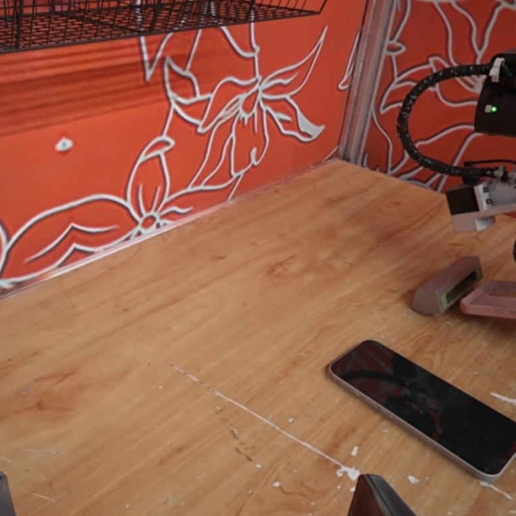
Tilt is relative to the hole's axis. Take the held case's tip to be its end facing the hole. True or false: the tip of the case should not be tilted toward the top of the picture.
True
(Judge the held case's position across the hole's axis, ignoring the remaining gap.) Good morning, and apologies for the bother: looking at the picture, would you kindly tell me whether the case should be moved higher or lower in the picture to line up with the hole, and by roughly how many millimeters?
Higher, by 9.7 mm
